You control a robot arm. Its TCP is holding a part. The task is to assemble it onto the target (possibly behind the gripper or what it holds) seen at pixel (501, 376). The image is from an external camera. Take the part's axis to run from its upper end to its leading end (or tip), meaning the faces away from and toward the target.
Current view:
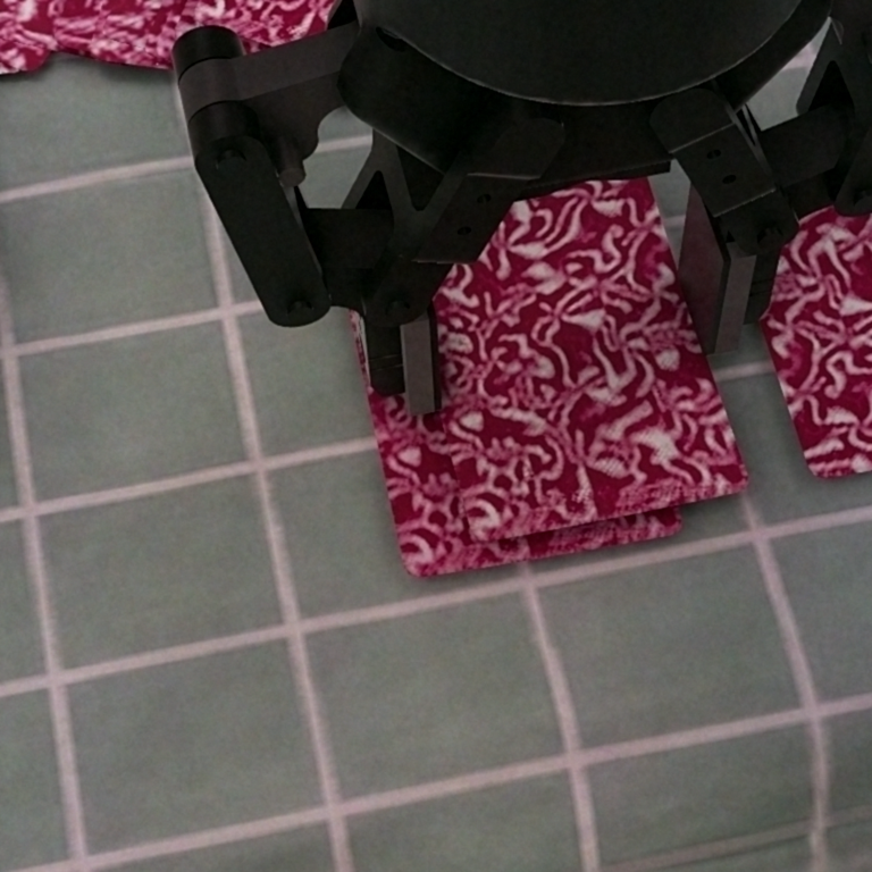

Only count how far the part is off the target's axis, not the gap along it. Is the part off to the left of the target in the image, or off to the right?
It's off to the right.

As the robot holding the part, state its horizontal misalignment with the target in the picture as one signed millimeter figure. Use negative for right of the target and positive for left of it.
-11.7 mm

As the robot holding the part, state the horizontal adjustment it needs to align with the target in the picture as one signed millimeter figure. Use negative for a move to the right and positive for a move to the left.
+11.7 mm

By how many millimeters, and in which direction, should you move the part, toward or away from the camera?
6.5 mm toward the camera
